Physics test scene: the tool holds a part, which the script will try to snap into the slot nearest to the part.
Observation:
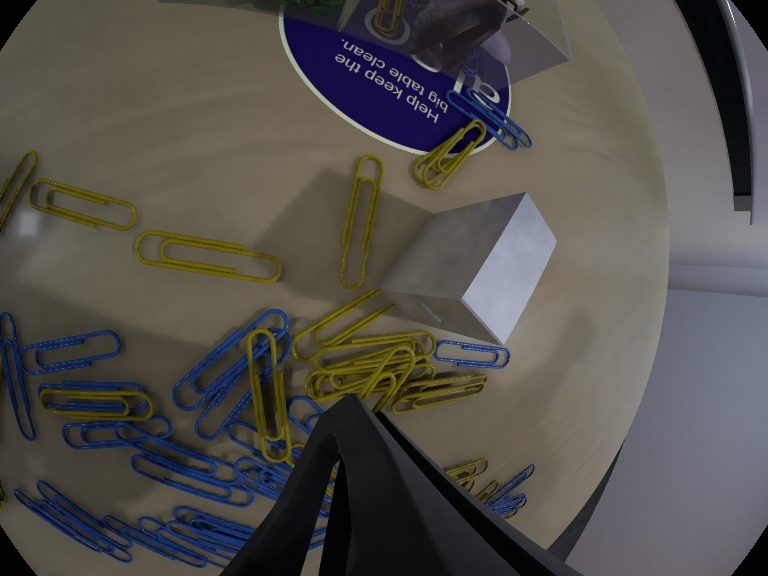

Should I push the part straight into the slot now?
Not yet. Twist the part 5° anticlockwise, as seen from its back end. Then guide it straight in.
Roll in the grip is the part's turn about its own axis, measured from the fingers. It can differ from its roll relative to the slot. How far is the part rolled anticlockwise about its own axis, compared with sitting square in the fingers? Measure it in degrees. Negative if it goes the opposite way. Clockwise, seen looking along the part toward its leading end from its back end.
-5
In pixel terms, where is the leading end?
[410, 347]
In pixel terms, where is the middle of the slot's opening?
[432, 313]
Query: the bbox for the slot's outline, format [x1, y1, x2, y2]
[419, 302, 444, 324]
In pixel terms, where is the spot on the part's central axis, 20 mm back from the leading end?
[371, 401]
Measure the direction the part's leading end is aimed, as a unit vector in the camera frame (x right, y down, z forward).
[0.59, -0.77, 0.25]
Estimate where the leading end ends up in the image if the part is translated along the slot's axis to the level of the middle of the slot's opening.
[433, 314]
